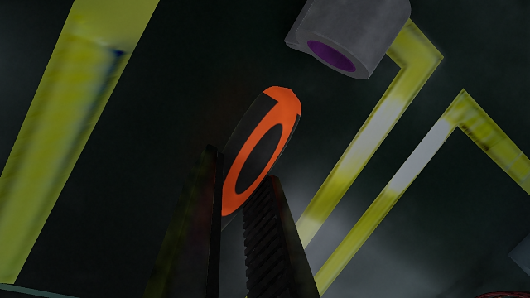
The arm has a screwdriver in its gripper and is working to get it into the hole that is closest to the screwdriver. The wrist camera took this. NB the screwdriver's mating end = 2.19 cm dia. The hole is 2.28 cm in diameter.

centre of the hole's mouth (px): (330, 56)
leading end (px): (290, 89)
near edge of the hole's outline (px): (335, 50)
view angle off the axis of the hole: 75.6°
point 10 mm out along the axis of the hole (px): (318, 76)
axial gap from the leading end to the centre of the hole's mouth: 22.8 mm
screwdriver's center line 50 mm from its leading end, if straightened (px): (230, 188)
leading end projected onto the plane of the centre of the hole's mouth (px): (321, 37)
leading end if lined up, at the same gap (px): (303, 100)
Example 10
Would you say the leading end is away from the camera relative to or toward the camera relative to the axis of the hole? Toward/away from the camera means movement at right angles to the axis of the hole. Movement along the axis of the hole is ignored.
toward
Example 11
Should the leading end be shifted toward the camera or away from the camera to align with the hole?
away
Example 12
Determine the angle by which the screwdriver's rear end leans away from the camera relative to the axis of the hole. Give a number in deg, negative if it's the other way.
-0.2
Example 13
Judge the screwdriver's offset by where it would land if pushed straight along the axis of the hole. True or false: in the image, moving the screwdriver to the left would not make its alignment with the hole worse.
False
